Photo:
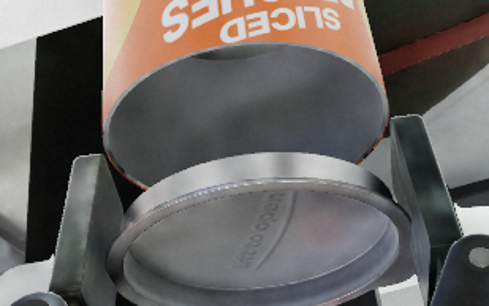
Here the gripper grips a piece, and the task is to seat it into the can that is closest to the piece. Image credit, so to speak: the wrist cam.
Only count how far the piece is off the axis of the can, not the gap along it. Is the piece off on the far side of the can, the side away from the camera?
Yes

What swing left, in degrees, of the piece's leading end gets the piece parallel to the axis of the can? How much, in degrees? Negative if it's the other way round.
1

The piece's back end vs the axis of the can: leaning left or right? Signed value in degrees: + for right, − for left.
-1

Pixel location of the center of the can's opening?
(248, 133)

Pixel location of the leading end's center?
(259, 229)

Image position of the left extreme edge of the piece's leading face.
(122, 245)

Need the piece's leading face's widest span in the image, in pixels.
276 px

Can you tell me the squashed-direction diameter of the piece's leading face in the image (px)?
132 px

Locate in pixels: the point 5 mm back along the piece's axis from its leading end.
(262, 250)

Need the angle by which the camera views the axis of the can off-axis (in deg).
56°

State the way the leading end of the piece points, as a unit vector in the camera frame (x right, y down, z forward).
[-0.12, -0.81, 0.57]

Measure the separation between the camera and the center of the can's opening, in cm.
17.2 cm

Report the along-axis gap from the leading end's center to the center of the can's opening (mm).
19.6 mm

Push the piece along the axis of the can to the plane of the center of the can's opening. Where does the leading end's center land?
(250, 155)
